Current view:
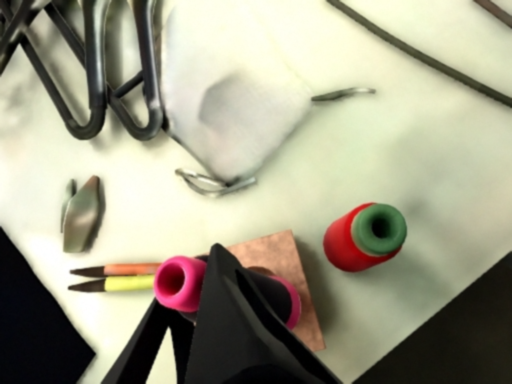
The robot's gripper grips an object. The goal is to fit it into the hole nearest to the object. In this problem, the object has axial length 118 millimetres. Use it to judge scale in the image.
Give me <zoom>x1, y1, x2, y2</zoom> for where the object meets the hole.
<zoom>180, 124, 440, 384</zoom>
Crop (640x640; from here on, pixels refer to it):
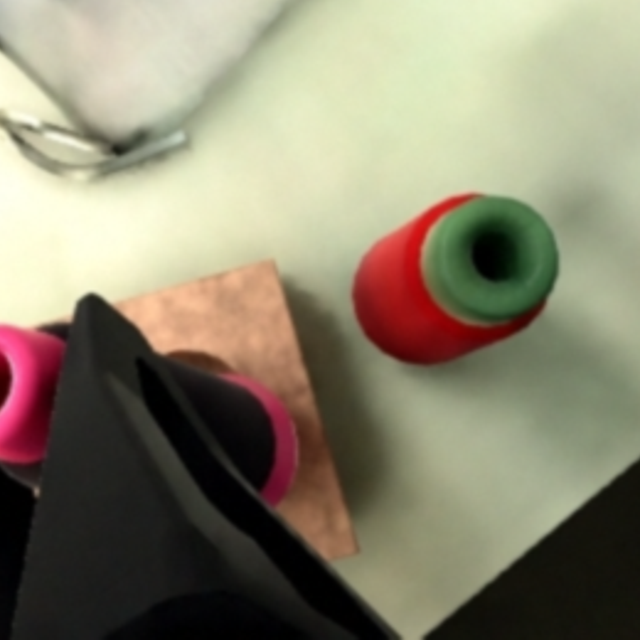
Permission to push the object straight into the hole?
Not yet. Tilt the object's back end 16.2 deg right and 8.9 deg toward the bottom of the picture, pivoting on its leading end. Move the object 13.4 mm left and 7.0 mm toward the top of the picture. Then push it straight in.
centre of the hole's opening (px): (184, 420)
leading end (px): (227, 450)
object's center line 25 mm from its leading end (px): (191, 443)
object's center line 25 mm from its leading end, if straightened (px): (219, 460)
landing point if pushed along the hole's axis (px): (230, 446)
